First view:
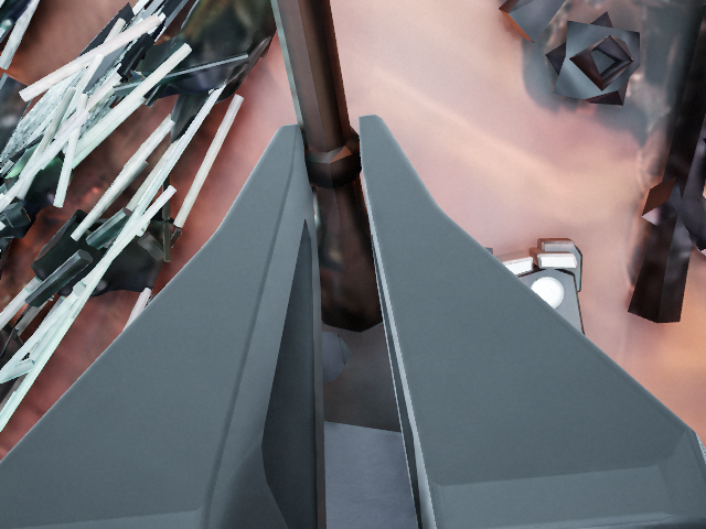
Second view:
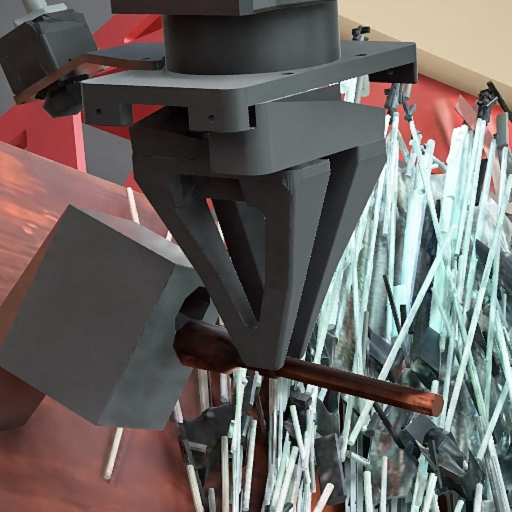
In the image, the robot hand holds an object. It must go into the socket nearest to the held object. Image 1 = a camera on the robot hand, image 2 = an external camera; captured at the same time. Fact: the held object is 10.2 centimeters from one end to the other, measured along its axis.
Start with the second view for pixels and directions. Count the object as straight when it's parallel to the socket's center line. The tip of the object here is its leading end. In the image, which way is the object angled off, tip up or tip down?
Tip down
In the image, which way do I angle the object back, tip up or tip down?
Tip up
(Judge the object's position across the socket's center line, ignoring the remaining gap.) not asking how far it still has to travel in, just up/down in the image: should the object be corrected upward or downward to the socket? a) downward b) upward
b
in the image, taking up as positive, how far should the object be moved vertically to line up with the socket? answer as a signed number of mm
+10.4 mm
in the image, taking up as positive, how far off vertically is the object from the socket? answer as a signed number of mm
-10.4 mm
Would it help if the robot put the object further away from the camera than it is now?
Yes
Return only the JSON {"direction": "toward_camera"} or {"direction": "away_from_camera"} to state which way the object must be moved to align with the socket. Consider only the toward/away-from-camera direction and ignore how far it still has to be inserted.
{"direction": "away_from_camera"}
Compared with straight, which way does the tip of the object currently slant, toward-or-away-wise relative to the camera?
Away from the camera
